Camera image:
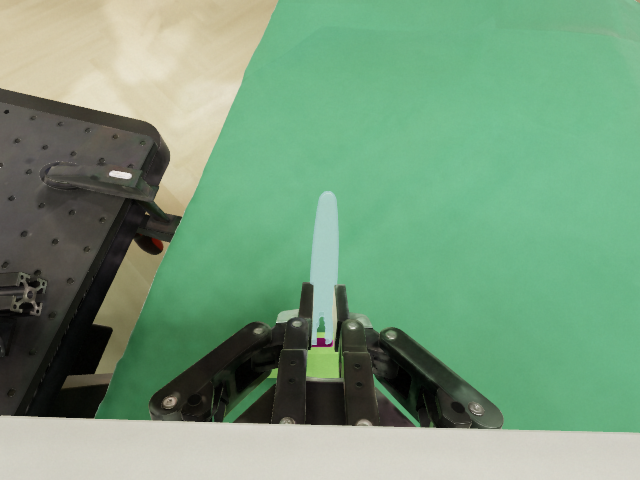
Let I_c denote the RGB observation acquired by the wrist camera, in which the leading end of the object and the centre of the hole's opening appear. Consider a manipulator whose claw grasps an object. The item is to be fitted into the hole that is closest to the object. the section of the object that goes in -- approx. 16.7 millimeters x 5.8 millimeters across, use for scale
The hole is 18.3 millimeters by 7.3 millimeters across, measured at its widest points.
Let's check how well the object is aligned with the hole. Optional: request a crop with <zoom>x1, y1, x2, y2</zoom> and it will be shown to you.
<zoom>260, 270, 390, 400</zoom>
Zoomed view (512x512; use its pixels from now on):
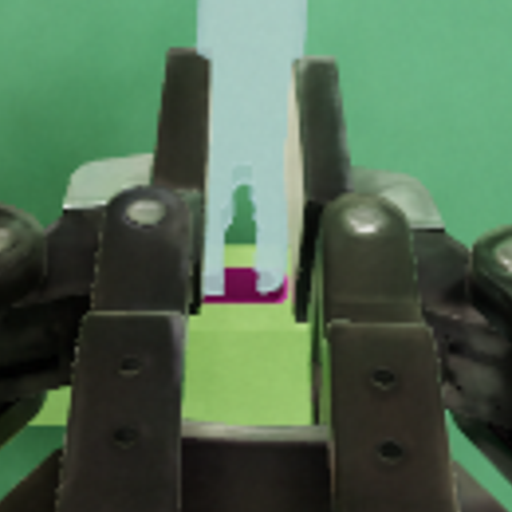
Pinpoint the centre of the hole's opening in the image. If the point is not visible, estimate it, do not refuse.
(236, 285)
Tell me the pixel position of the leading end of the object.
(238, 281)
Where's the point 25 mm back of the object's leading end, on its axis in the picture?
(243, 179)
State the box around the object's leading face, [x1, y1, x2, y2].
[193, 266, 283, 295]
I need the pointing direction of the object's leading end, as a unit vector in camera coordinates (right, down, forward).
[-0.03, 0.85, 0.52]
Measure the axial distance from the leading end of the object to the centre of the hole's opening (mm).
11.1
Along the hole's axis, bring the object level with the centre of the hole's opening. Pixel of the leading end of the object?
(236, 314)
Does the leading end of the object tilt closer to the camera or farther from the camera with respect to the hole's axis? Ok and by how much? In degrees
9° closer
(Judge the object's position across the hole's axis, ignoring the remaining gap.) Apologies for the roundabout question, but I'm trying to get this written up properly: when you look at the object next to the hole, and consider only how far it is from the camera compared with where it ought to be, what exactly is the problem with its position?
It's too close to the camera
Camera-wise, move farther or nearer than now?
Farther
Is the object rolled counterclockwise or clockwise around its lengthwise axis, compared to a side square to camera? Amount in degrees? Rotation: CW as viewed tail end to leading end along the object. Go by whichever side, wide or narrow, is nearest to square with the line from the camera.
9° counterclockwise
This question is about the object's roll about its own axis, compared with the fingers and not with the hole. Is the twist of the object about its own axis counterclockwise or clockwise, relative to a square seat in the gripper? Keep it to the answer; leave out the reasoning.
Counterclockwise
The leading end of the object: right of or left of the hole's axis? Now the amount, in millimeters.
0.3 mm right
